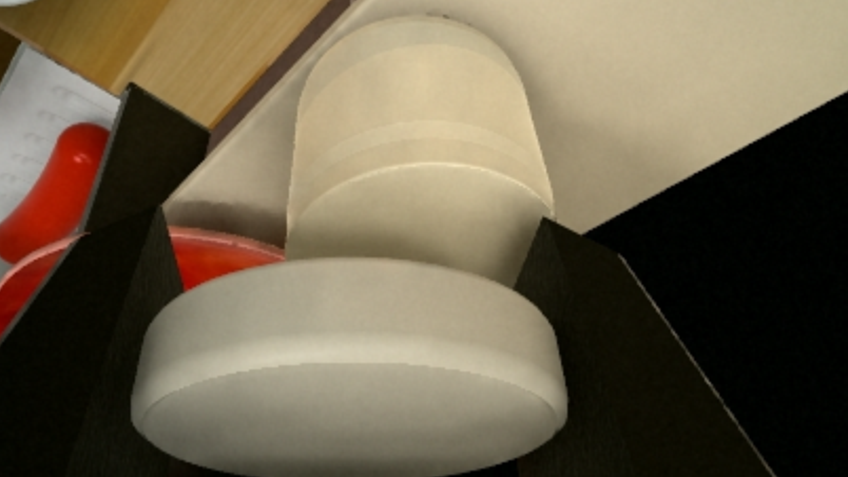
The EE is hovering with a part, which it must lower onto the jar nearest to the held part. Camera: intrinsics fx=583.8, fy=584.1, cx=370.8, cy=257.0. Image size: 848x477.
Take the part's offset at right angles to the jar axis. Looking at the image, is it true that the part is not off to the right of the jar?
Yes
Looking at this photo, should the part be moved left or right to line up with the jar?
It should be moved right.
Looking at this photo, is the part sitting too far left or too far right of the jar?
It's sitting too far left.
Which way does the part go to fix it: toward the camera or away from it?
Away from the camera, 7 mm.
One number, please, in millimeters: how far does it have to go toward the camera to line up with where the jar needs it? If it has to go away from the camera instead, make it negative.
-7 mm
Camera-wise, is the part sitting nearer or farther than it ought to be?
nearer
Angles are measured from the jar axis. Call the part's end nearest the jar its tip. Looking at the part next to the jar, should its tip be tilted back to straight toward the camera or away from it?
Its tip should be tilted back away from the camera.
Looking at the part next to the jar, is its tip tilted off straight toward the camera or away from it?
Its tip is tilted off toward the camera.
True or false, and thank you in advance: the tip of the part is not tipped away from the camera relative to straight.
True
